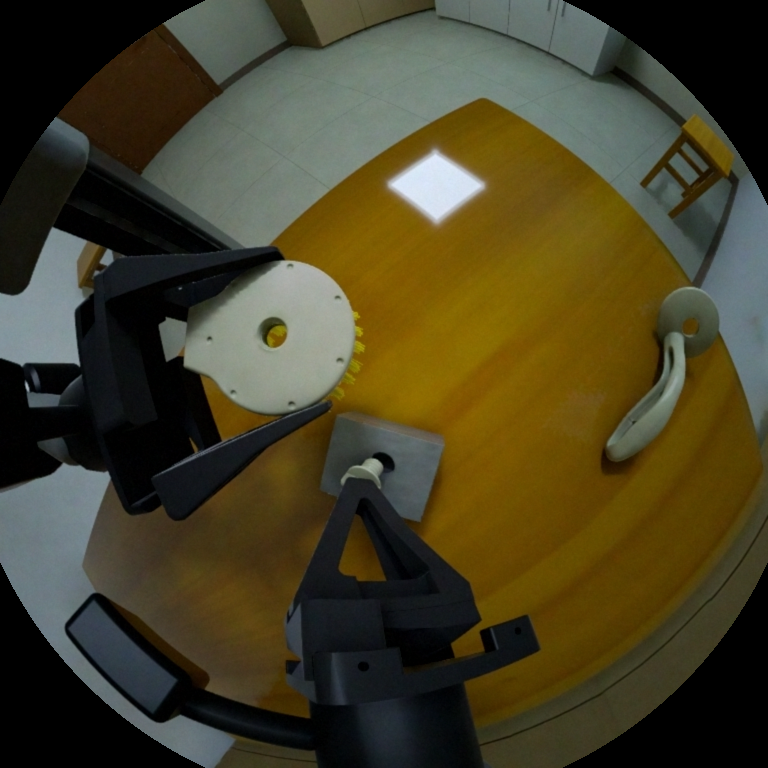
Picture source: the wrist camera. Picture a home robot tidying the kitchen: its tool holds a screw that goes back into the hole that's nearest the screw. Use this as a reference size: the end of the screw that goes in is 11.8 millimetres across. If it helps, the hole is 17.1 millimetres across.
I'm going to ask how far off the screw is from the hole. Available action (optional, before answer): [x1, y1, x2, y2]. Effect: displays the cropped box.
[340, 390, 440, 490]
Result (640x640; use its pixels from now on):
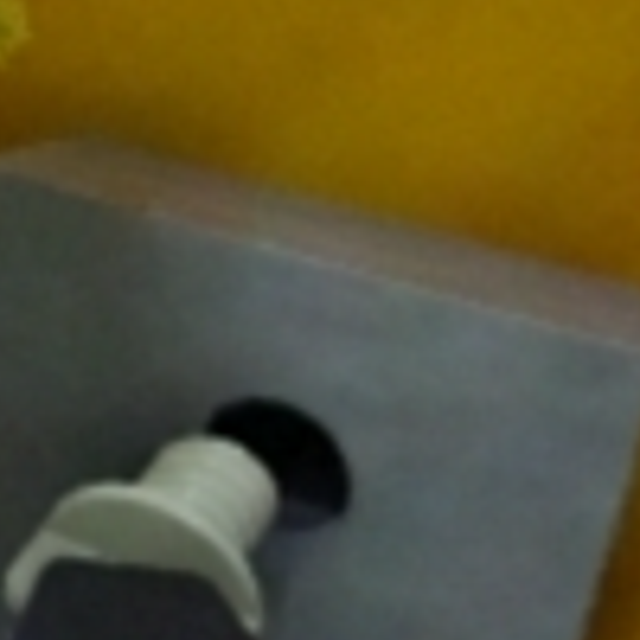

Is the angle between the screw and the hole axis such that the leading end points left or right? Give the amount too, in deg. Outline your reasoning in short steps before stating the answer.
Leading end at [220, 482]
10 mm back along its center line: [174, 548]
If it were straight, that would be at [195, 511]
The difference has a component of 24.6 px left
At about 11.37 px/mm, that's 24.6 / 11.37 = 2.2 mm
Its back end leans asin(2.2 / 10) = 13° that way, so its leading end points right
=> 13° right

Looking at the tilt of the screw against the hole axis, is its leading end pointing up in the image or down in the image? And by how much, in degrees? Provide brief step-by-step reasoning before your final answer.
Leading end at [220, 482]
10 mm back along its center line: [174, 548]
If it were straight, that would be at [195, 511]
The difference has a component of 41.4 px down in the image
At about 11.04 px/mm, that's 41.4 / 11.04 = 3.8 mm
Its back end leans asin(3.8 / 10) = 22° that way, so its leading end points up in the image
=> 22° up

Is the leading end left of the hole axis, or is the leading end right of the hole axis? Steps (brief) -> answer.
Leading end at [220, 482], hole at [260, 485]
Gap along the axis ≈ 6.5 mm
Pushed straight in, it lands at [235, 465]
Its miss has a component of 25.3 px left
Scale that way ≈ 10.49 px/mm
Offset = 25.3 / 10.49 = 2.4 mm
=> left
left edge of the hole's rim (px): [171, 481]
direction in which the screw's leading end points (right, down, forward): [0.38, -0.35, 0.86]
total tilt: 26°
